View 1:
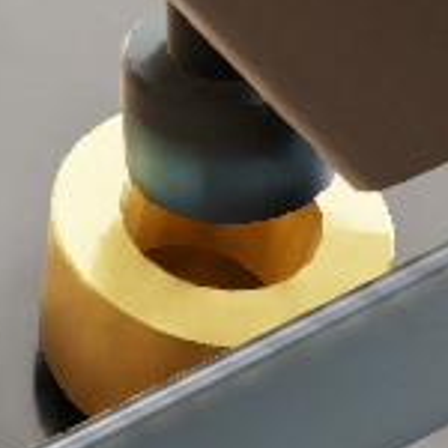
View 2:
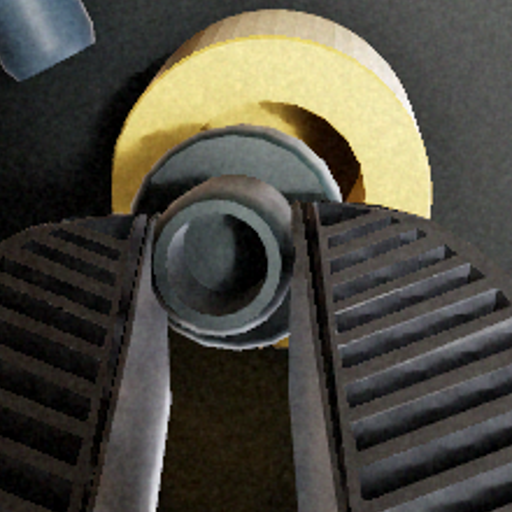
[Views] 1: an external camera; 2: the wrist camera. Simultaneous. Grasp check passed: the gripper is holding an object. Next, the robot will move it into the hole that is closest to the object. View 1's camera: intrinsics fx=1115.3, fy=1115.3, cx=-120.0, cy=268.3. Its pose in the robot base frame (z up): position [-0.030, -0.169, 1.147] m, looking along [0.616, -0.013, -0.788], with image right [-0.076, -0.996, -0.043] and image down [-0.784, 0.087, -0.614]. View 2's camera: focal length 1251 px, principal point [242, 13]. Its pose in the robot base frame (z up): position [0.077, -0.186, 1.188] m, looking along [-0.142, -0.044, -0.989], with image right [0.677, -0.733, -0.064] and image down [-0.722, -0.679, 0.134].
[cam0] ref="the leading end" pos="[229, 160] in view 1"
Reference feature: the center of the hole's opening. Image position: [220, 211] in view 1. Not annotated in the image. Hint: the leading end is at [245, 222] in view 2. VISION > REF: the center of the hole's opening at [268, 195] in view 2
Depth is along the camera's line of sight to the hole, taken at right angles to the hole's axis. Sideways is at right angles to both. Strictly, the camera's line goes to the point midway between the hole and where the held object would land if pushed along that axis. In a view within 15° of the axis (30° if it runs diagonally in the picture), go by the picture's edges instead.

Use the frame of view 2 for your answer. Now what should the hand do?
Swing the object's tail end 3 degrees right and 11 degrees farther from the camera, pivoting on its leading end. Shift the object 1.9 mm right and 0.5 mm closer to the camera. Then push it straight in.
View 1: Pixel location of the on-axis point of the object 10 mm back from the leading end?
[232, 78]
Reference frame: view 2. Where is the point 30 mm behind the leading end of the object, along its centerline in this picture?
[218, 262]
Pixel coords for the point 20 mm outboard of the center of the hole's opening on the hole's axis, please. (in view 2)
[259, 254]
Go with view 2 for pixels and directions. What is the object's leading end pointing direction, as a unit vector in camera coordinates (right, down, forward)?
[0.07, 0.06, 1.00]
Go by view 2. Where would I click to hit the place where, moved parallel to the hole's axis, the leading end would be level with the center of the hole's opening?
[251, 196]
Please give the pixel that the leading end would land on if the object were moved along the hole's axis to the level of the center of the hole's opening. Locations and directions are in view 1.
[211, 223]
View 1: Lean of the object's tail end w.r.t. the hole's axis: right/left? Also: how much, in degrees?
Left, 11 degrees
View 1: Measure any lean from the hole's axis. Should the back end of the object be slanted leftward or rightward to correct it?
It should be slanted rightward.
